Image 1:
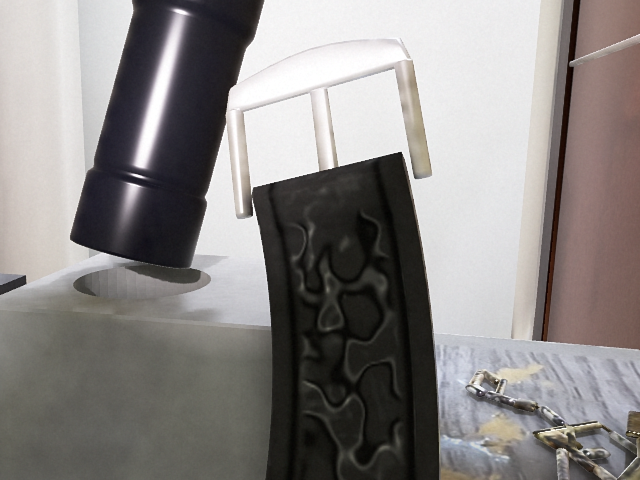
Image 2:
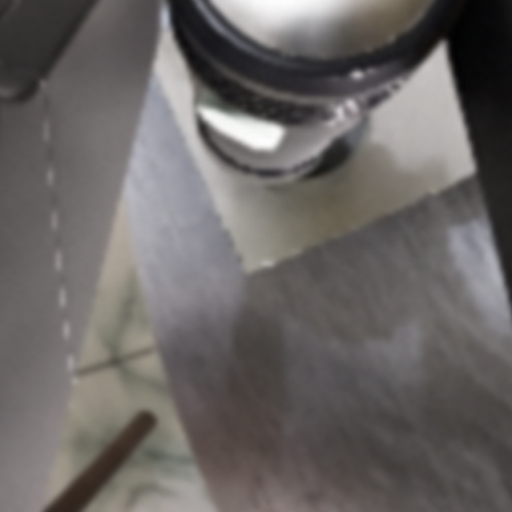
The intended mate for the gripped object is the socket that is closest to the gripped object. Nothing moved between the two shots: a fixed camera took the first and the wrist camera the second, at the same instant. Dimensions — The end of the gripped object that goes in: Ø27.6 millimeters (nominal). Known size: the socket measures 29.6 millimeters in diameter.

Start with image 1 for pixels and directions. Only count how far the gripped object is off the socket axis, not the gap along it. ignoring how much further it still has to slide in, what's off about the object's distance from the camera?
it's too far
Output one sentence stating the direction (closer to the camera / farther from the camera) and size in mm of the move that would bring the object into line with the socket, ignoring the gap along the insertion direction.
Move it 6.3 mm closer to the camera.
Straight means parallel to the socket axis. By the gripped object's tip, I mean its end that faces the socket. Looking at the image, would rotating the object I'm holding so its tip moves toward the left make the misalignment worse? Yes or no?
Yes
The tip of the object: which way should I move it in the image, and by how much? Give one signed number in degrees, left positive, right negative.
-16°
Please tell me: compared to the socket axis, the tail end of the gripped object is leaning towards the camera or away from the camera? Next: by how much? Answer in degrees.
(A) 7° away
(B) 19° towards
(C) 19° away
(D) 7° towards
A
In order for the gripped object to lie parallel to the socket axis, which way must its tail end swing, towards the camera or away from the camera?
towards
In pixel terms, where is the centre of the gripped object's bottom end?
[131, 254]
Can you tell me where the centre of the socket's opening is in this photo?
[144, 280]
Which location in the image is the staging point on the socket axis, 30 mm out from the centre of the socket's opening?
[140, 144]
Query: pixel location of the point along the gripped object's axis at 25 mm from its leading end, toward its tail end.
[159, 149]
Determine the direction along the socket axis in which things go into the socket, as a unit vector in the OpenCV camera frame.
[-0.03, 0.98, 0.19]
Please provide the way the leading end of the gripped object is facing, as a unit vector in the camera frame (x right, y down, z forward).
[-0.26, 0.97, 0.00]
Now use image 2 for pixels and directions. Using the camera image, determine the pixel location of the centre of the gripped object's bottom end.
[265, 117]
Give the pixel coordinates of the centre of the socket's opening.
[298, 125]
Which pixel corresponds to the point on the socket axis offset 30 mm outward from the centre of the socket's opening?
[296, 145]
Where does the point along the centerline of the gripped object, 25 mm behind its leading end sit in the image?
[273, 92]
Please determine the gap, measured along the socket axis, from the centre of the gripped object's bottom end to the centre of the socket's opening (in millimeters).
4.7
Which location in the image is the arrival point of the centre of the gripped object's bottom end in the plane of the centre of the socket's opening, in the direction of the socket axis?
[266, 114]
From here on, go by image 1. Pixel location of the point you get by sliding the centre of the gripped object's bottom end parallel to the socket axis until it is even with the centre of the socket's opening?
[131, 274]
